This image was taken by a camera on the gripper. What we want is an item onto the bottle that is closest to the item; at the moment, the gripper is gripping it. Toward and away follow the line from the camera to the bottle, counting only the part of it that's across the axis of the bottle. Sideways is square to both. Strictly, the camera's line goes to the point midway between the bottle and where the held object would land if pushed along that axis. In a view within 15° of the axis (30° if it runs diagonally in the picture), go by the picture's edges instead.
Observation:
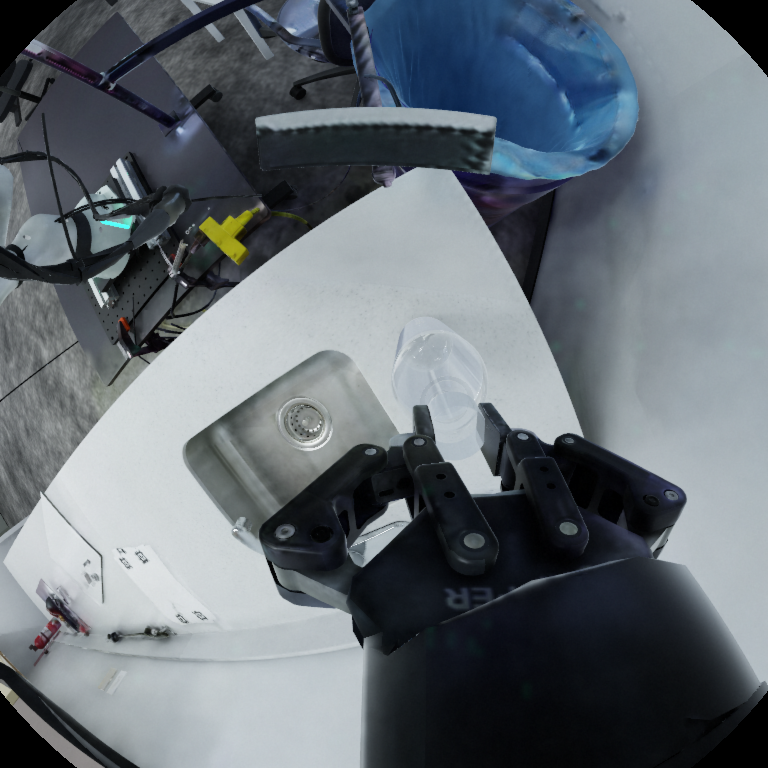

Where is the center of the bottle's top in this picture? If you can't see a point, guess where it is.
(447, 403)
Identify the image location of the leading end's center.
(451, 418)
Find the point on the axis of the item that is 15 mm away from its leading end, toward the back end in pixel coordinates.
(456, 432)
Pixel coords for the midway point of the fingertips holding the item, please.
(451, 419)
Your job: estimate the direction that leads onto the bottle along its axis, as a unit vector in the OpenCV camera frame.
[0.07, -0.25, 0.96]
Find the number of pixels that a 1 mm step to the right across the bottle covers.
1.7
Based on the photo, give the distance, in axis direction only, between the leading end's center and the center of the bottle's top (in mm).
29 mm
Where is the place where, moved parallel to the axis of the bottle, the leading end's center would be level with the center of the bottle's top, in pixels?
(445, 401)
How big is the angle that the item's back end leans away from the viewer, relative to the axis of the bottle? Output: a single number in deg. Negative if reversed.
+6
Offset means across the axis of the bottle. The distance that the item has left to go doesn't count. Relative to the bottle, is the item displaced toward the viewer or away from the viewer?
Toward the viewer
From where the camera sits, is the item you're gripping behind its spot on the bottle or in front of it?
In front
